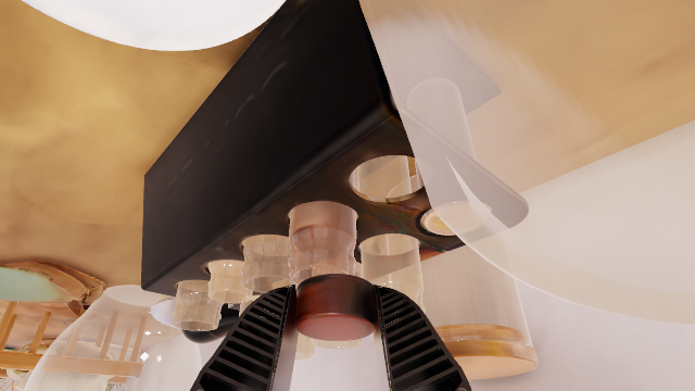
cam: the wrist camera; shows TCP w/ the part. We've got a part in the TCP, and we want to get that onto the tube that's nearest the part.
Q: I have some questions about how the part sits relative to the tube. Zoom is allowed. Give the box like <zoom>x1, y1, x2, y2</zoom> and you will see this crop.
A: <zoom>240, 180, 410, 350</zoom>
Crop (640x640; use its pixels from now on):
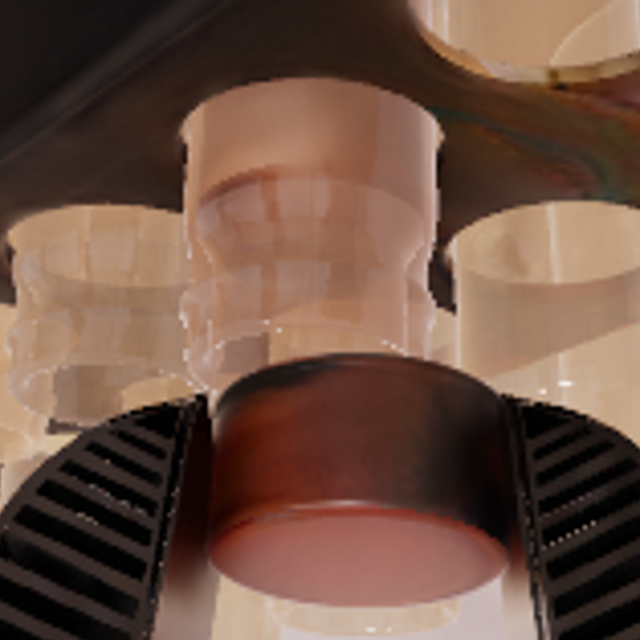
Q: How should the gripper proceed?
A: Swing the part's rear end 4.9° to the far side, pivoting on its leading end. Move the part 6 mm left and 2 mm to the far side. Then guide it straight on.
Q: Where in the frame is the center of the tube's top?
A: [307, 371]
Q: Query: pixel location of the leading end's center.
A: [363, 418]
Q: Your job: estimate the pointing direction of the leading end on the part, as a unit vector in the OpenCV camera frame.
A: [0.01, -0.79, 0.61]
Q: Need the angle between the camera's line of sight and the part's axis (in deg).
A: 66.4
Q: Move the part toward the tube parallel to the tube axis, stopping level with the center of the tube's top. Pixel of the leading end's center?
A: [363, 365]
